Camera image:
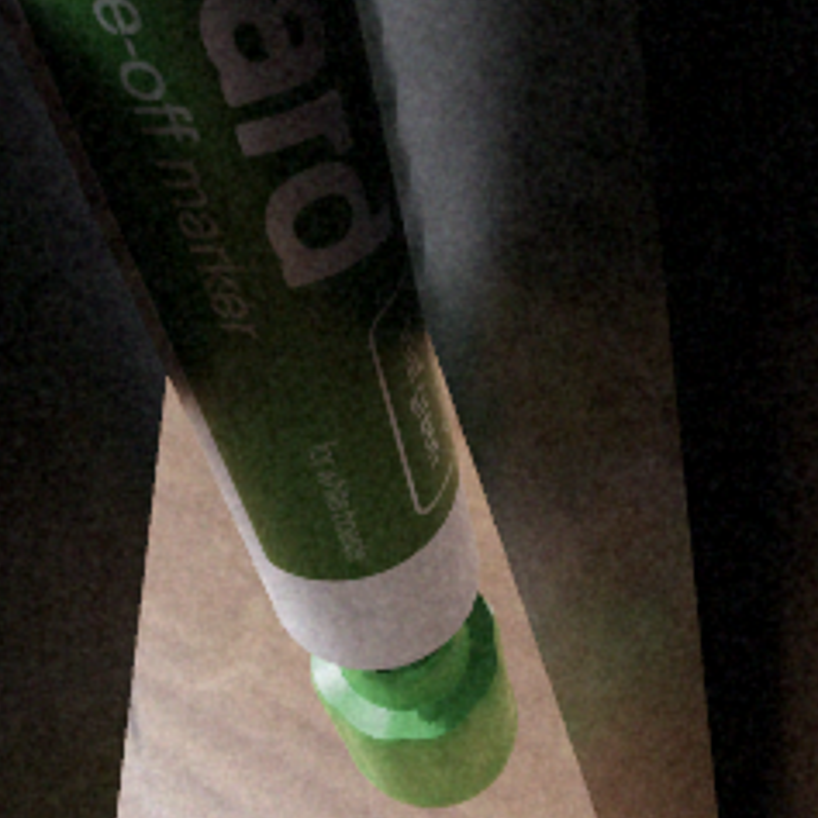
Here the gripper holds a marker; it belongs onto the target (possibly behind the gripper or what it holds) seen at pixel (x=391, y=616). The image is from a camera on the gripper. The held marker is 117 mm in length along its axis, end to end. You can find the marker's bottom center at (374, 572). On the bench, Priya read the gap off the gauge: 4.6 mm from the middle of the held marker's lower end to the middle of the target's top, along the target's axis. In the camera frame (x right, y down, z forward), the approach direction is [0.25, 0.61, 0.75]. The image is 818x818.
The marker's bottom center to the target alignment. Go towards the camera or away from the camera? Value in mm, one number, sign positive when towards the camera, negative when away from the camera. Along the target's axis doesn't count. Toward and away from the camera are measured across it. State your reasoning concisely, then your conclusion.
Bottom at (374, 572), target at (391, 616)
Gap along the axis ≈ 4.6 mm
Pushed straight on, it lands at (382, 593)
Its miss has a component of 24.3 px away from the camera
Scale that way ≈ 11.77 px/mm
Offset = 24.3 / 11.77 = 2.1 mm
Final answer: +2.1
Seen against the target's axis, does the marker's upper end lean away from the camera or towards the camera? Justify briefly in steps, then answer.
Bottom at (374, 572)
50 mm back along its center line: (219, 116)
If it were straight, that would be at (239, 208)
The difference has a component of 99.1 px away from the camera
At about 13.72 px/mm, that's 99.1 / 13.72 = 7.2 mm
Its upper end leans asin(7.2 / 50) = 8° that way, so its bottom points towards the camera
Final answer: away
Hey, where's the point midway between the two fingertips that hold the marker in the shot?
(248, 124)
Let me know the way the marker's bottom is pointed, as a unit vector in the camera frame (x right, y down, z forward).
[0.27, 0.71, 0.65]
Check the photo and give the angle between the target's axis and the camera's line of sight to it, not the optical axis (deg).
21°
